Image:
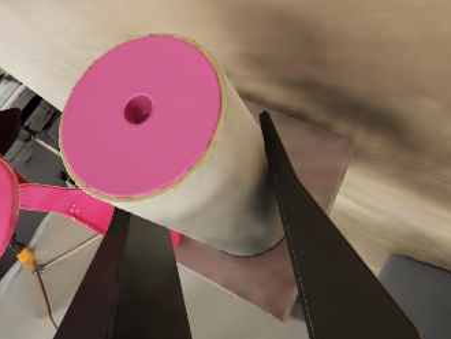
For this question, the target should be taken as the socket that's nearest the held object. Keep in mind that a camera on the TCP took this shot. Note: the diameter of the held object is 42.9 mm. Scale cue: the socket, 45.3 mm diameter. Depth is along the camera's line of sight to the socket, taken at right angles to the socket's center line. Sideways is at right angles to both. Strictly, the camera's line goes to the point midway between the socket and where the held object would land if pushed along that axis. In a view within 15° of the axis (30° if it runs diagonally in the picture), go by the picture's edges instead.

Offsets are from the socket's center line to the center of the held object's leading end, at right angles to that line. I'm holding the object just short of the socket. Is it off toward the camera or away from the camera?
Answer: It's off toward the camera.

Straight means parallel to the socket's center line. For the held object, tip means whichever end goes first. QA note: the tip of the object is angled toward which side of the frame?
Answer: Right

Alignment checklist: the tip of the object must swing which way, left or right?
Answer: left
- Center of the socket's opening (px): [245, 205]
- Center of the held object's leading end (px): [245, 200]
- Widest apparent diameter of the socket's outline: 100 px
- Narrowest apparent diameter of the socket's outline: 96 px
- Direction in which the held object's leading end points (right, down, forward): [0.27, 0.46, 0.85]
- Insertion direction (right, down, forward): [0.16, 0.49, 0.85]
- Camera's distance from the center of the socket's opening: 22.8 cm
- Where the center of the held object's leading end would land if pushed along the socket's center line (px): [253, 213]
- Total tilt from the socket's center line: 6°
